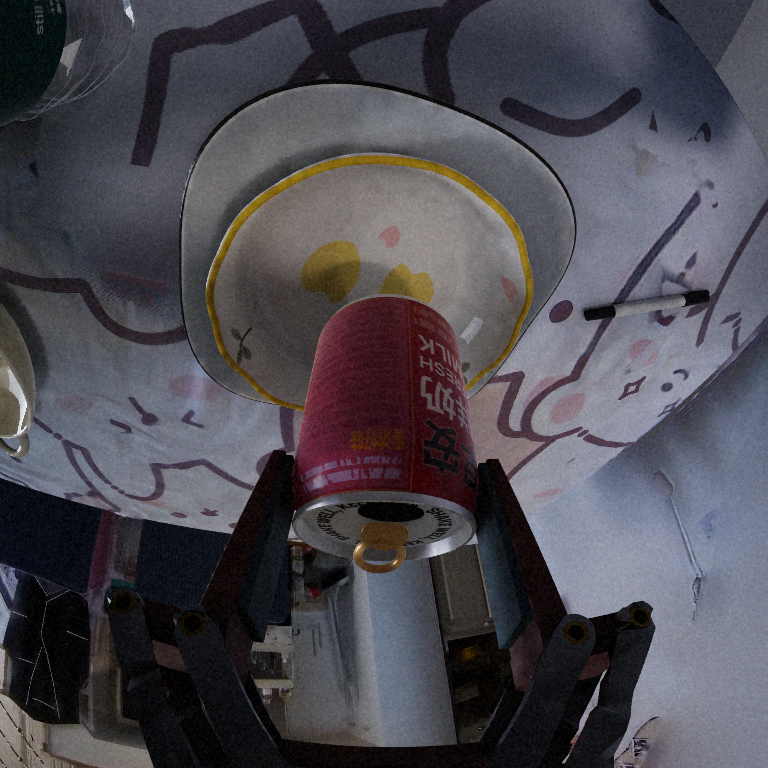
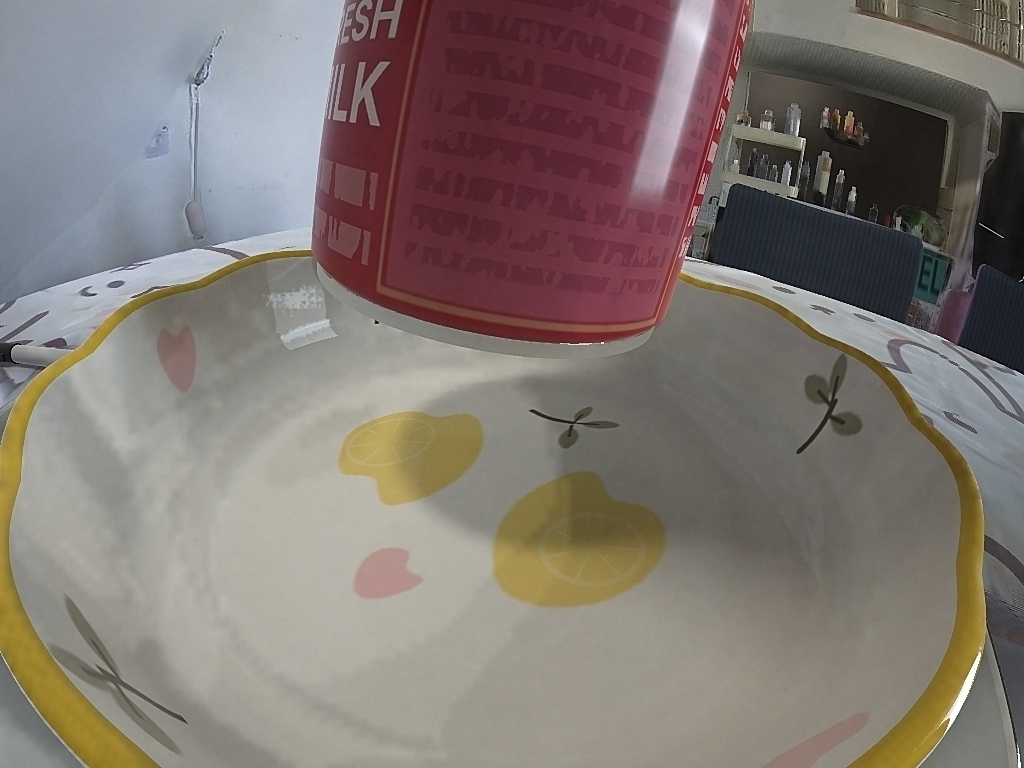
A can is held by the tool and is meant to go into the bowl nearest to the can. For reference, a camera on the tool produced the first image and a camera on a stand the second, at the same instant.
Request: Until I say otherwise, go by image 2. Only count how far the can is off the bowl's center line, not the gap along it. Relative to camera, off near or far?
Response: Far

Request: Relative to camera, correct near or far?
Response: Near

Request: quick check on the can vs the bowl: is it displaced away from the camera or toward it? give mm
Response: away from the camera, 14.6 mm

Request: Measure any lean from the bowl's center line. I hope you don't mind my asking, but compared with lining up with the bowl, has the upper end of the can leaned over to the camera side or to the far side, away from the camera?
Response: Camera side

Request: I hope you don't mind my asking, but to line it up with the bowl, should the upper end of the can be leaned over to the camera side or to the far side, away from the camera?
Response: Far side

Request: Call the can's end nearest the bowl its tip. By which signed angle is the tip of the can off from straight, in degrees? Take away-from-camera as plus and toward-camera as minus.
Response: +3°

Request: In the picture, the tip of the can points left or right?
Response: left

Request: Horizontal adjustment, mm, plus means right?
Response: 2.8 mm

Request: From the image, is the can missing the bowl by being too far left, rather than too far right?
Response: Yes

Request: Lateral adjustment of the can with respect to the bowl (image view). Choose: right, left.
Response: Right
